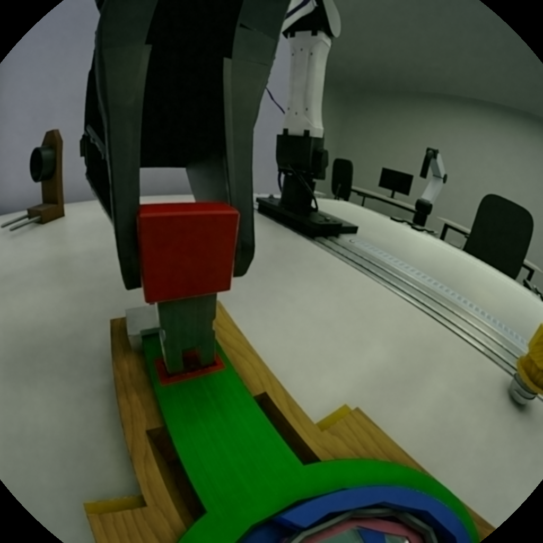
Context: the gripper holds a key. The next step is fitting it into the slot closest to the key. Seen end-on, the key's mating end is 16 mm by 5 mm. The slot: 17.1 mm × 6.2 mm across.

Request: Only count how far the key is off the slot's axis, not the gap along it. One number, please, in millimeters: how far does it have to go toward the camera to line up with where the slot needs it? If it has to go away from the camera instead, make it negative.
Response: -2.3 mm
